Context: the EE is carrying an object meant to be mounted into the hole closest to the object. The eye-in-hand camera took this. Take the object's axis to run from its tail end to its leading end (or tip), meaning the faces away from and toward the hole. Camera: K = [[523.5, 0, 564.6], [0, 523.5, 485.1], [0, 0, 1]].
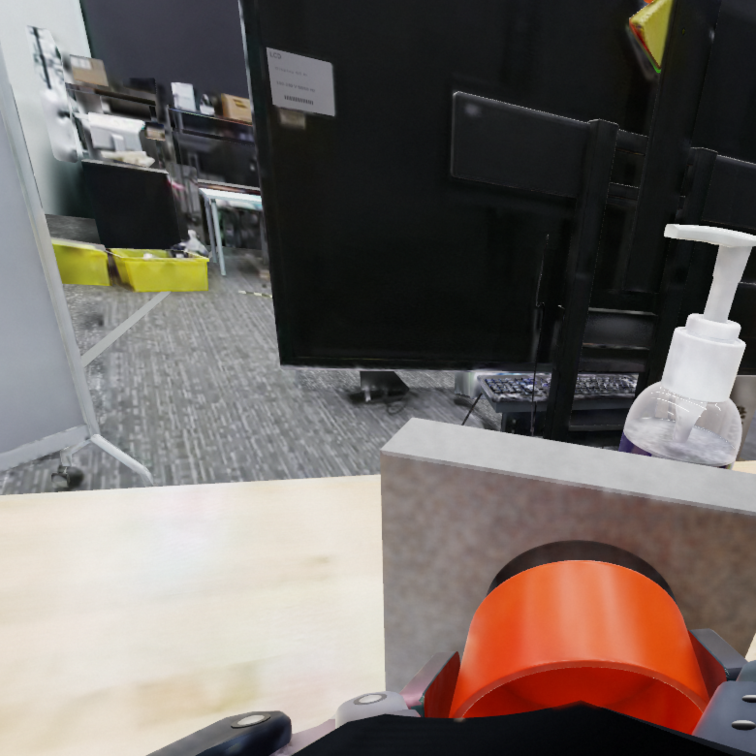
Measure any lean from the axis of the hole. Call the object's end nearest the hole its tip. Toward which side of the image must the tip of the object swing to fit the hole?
Right
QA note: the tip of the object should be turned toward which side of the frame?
Right
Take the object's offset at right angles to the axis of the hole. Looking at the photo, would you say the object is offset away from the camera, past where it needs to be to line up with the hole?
No
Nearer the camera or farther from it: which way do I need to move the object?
Farther from it.
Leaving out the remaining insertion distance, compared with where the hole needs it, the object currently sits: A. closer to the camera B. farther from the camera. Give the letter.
A
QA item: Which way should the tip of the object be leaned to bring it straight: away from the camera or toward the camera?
The tip should be leaned 4° away from the camera.
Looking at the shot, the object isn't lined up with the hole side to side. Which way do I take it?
Right
